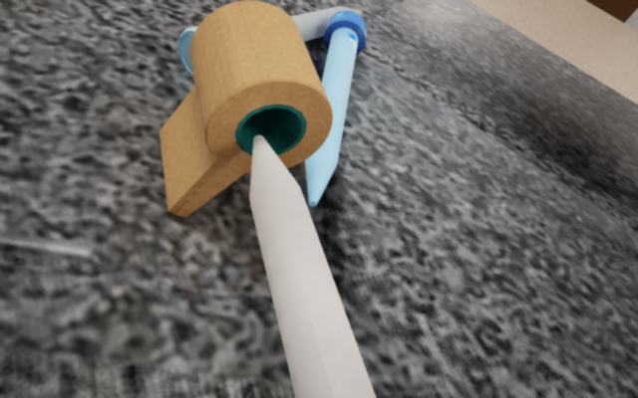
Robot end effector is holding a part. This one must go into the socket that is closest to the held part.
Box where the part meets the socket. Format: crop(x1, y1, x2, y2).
crop(140, 50, 380, 290)
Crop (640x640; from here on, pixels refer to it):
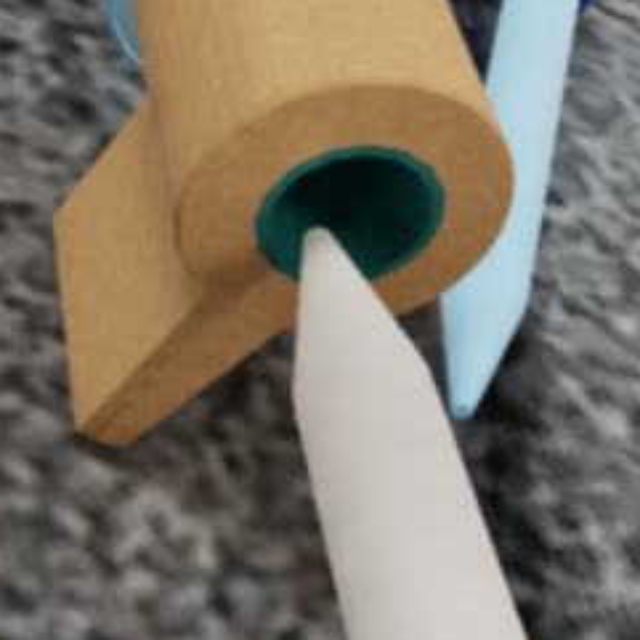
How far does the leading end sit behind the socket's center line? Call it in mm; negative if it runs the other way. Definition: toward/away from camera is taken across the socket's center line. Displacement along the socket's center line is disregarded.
-0.6
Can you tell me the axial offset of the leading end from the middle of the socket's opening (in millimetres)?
1.8 mm
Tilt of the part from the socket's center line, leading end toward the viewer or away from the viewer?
Away
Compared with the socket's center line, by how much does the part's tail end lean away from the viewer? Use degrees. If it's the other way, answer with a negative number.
-5
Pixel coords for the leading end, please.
[317, 238]
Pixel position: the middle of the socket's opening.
[351, 219]
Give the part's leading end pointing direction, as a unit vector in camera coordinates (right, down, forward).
[-0.27, -0.73, 0.63]
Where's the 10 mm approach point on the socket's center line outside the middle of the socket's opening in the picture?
[372, 288]
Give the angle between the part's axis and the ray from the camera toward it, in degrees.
42°
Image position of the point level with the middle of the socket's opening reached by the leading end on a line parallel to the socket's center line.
[314, 226]
